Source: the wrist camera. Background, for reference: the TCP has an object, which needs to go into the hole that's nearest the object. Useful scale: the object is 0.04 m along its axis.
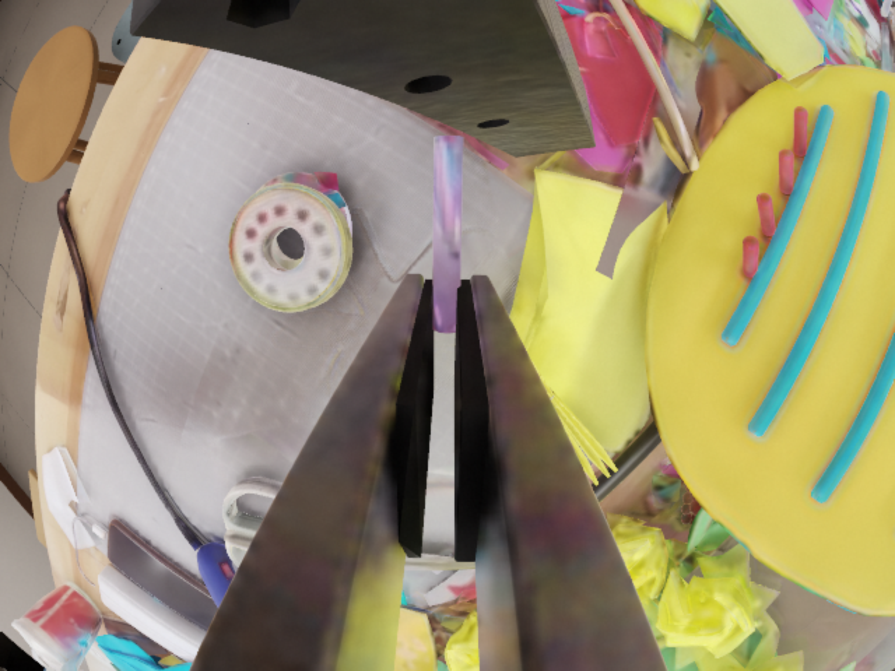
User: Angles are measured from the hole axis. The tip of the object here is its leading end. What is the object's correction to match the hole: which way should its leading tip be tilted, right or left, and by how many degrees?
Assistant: Left, 9 degrees

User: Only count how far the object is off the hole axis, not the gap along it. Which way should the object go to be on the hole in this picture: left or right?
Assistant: left

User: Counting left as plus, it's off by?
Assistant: -2.4 mm

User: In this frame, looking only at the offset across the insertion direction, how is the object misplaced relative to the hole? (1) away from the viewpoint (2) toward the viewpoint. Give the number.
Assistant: 1

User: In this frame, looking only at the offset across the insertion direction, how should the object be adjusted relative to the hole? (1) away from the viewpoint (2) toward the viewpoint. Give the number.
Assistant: 2

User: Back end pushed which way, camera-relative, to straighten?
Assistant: Toward the camera.

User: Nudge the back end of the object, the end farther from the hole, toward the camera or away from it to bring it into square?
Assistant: Toward the camera

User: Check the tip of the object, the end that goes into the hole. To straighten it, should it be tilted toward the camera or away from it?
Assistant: Away from it
